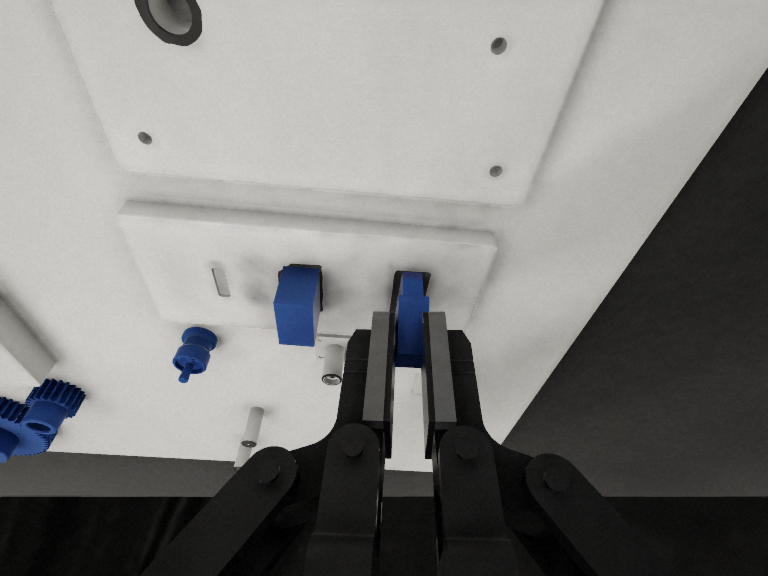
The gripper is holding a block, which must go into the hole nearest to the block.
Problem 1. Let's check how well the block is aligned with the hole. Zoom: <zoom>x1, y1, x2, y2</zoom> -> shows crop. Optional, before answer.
<zoom>330, 210, 510, 390</zoom>
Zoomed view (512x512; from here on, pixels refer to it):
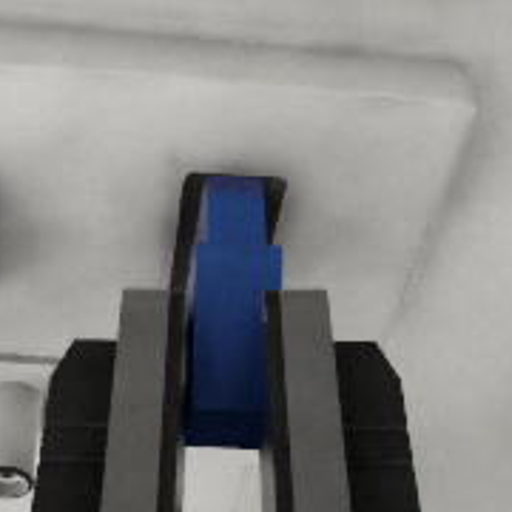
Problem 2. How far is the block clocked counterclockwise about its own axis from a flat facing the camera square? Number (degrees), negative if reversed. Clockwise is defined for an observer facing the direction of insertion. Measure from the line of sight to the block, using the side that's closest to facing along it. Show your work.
Across its leading end, its midline runs from (197, 220) to (251, 223)
Square to the camera, that would run from (197, 222) to (251, 221)
So it's rolled about 8° clockwise
So: -8
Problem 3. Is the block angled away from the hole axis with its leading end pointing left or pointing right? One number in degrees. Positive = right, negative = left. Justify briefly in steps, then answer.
Leading end at (224, 222)
20 mm back along its center line: (227, 374)
If it were straight, that would be at (228, 357)
The difference has a component of 1.7 px left
At about 9.26 px/mm, that's 1.7 / 9.26 = 0.2 mm
Its back end leans asin(0.2 / 20) = 1° that way, so its leading end points right
So: 1
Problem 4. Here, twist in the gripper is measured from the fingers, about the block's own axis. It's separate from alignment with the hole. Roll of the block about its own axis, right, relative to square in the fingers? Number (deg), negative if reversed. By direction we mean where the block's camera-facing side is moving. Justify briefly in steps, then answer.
Across its leading end, its midline runs from (197, 220) to (251, 223)
Square in the fingers, that would run from (197, 222) to (251, 222)
So it's rolled about 6° right
So: 6
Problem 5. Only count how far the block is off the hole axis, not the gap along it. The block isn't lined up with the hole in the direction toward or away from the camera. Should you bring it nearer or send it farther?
Farther
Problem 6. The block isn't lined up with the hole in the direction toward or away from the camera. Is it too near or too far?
Too near
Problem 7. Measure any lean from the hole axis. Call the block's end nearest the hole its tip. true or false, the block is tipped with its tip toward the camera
true
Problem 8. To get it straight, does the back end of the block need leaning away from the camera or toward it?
Toward the camera
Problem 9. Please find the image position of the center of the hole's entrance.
(223, 245)
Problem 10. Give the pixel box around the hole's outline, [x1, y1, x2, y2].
[184, 186, 266, 297]
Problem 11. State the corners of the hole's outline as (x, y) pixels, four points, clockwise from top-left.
(202, 186), (266, 191), (241, 297), (184, 293)
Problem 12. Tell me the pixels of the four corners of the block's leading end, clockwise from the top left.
(206, 175), (263, 178), (240, 264), (189, 261)
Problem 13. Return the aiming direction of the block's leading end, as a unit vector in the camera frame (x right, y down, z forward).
[0.02, -0.83, 0.56]
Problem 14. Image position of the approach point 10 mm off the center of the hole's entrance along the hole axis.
(224, 307)
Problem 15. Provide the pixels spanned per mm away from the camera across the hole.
5.5
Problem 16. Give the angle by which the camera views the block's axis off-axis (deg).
56°
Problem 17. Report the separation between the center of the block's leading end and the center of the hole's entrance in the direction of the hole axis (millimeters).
1.7 mm
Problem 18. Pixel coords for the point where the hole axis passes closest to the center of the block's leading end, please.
(223, 255)
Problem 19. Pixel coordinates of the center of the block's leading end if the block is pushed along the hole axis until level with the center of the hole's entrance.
(224, 212)
